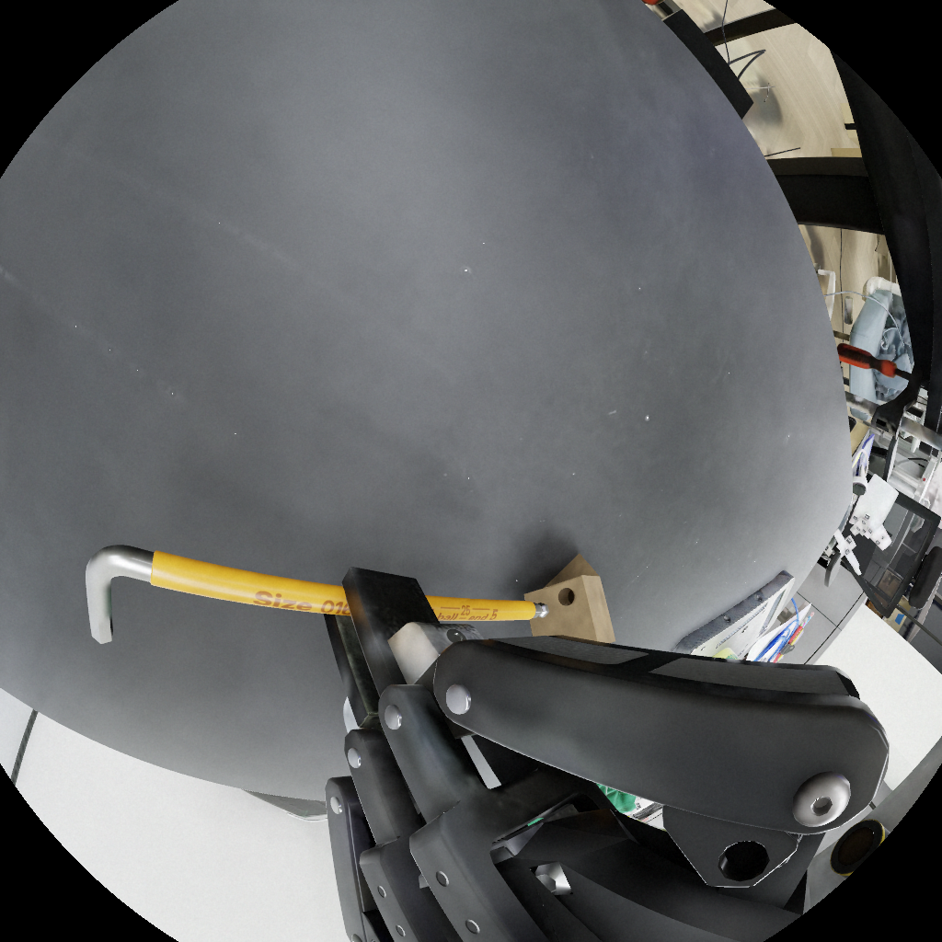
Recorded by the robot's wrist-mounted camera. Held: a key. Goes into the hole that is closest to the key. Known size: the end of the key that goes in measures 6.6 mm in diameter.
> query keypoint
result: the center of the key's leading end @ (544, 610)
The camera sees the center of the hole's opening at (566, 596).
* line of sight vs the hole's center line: 26°
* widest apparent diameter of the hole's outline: 18 px
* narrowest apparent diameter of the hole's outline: 16 px

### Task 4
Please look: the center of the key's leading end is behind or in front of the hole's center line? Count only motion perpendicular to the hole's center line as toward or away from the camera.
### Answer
in front

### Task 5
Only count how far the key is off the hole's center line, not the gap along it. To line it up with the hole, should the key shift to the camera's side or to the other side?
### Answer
the other side
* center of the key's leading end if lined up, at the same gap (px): (534, 597)
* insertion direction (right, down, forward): [0.65, 0.26, 0.72]
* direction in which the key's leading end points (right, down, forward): [0.70, 0.27, 0.66]

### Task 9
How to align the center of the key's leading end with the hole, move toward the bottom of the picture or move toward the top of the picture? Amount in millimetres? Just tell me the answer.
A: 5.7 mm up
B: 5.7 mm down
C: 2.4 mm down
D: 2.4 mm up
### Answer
A

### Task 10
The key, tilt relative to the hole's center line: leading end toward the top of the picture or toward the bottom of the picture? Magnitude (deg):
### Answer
2° down
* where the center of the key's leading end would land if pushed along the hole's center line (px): (575, 607)
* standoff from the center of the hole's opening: 31.1 mm

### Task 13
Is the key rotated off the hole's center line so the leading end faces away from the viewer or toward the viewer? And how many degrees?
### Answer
4° toward
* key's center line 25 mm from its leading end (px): (507, 610)
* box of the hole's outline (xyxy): [558, 587, 574, 605]
